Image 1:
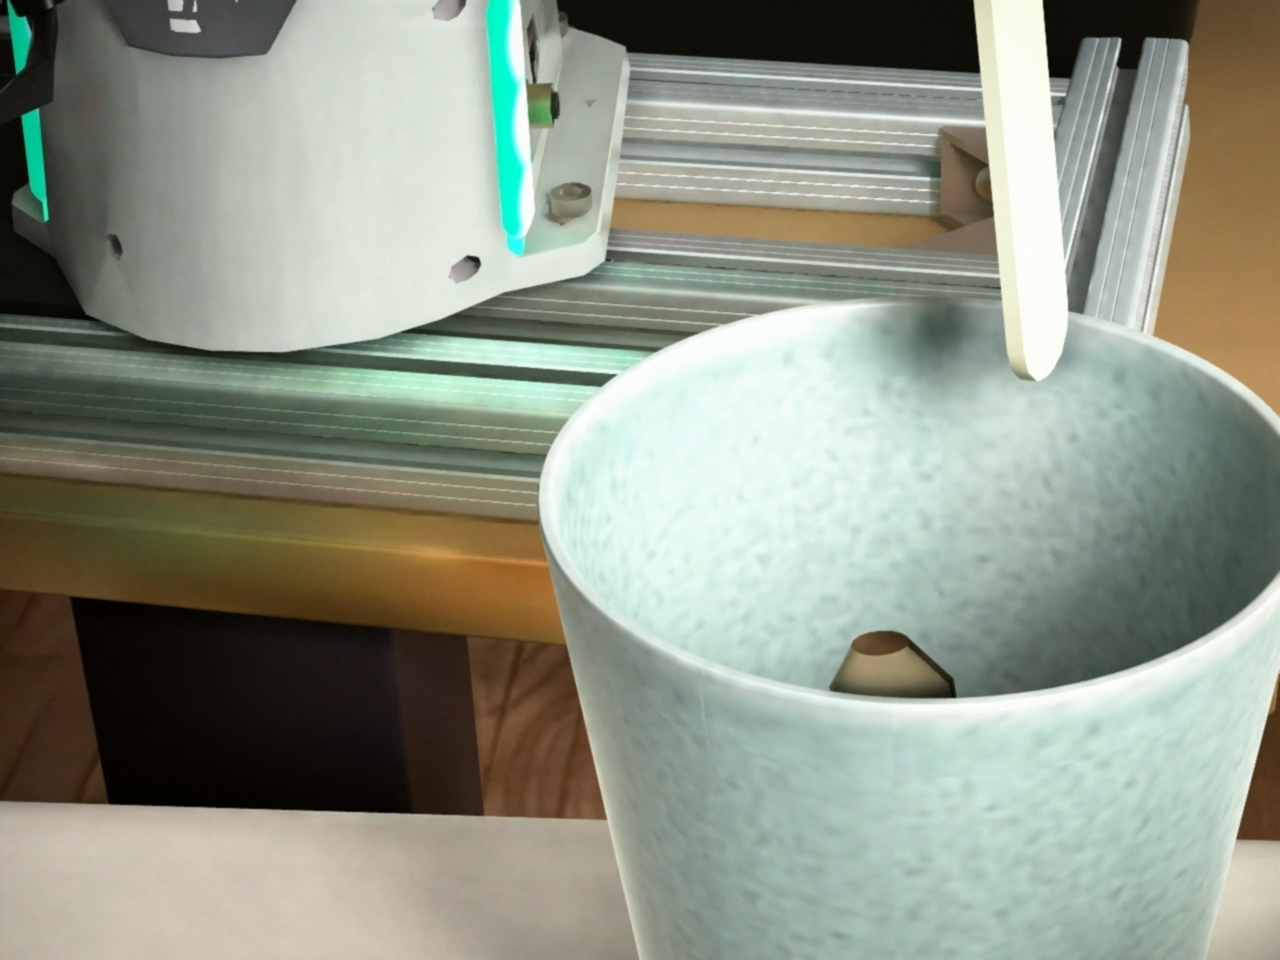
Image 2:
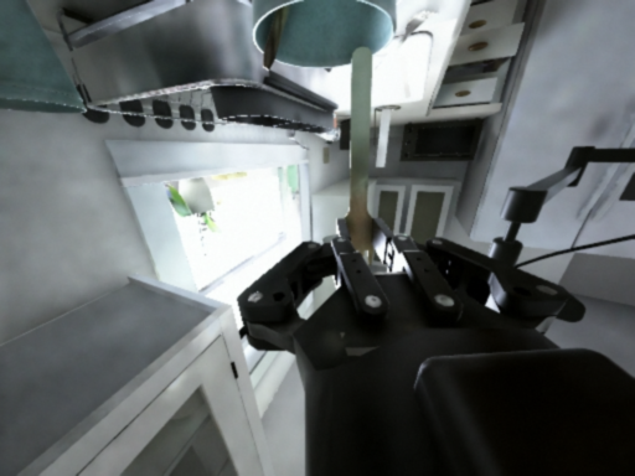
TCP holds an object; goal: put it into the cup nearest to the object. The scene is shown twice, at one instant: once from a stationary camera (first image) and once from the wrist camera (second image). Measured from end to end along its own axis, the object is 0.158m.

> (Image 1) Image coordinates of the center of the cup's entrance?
[922, 478]
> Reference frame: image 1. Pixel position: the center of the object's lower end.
[1041, 372]
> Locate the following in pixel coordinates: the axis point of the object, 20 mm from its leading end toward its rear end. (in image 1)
[1028, 220]
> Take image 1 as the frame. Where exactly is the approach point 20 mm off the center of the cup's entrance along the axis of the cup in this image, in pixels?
[923, 326]
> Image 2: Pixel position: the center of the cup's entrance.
[323, 43]
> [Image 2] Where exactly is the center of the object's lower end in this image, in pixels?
[362, 47]
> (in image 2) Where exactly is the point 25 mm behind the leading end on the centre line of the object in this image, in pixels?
[361, 91]
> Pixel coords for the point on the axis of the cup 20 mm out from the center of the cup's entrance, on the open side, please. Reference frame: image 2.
[323, 80]
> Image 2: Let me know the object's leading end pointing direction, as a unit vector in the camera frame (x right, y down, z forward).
[-0.03, -0.96, -0.28]
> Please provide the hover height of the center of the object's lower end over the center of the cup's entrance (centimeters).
0.2 cm
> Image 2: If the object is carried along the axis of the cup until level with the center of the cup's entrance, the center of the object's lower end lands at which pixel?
[362, 44]
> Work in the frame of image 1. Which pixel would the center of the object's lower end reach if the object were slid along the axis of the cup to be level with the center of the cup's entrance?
[1041, 384]
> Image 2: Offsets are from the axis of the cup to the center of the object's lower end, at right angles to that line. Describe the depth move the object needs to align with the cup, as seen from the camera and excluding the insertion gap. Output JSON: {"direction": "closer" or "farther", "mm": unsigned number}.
{"direction": "closer", "mm": 6}
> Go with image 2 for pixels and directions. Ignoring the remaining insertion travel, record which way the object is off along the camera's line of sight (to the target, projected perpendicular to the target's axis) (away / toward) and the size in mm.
Away, 6 mm
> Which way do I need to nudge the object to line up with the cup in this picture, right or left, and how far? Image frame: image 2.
Left, 25 mm
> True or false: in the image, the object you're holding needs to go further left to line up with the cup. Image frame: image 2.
True
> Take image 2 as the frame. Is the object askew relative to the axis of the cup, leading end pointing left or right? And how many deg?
left, 1°
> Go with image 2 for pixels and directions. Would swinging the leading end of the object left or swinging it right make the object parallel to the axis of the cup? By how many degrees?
right, 1°
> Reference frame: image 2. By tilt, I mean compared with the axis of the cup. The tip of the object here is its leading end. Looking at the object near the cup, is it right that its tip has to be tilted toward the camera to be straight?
Yes
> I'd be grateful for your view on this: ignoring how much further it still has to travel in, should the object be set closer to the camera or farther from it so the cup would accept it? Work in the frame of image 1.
closer
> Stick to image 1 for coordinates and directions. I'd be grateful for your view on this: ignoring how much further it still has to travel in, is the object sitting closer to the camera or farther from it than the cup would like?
farther
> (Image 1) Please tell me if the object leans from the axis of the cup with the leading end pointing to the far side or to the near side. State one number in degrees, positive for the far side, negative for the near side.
-3
